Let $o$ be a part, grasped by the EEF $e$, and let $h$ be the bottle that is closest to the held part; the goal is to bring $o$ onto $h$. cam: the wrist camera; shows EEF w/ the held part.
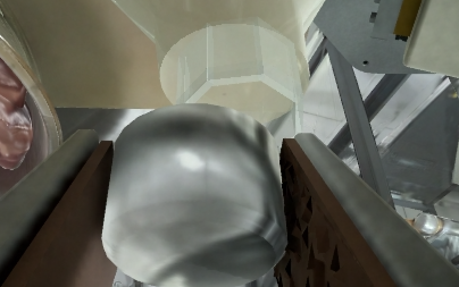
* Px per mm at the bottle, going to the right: 5.4

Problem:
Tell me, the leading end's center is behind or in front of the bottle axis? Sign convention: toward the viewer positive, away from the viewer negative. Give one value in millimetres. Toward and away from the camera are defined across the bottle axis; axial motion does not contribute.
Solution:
-2.2

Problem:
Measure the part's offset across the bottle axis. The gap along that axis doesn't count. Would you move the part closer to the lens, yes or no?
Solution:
Yes
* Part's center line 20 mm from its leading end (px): [194, 260]
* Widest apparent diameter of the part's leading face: 166 px
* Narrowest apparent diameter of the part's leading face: 101 px
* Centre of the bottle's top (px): [241, 125]
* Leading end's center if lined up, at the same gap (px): [243, 151]
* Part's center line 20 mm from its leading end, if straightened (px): [196, 258]
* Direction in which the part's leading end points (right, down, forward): [0.00, -0.84, 0.55]

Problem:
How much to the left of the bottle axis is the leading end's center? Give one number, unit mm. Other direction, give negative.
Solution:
8.6

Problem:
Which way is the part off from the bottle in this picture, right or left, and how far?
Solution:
Left, 8.6 mm
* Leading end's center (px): [196, 161]

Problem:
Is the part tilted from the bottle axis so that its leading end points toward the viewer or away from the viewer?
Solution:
Toward

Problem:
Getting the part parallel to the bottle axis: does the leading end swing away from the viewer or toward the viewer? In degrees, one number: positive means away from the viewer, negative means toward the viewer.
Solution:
3
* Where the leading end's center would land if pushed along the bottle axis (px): [196, 135]
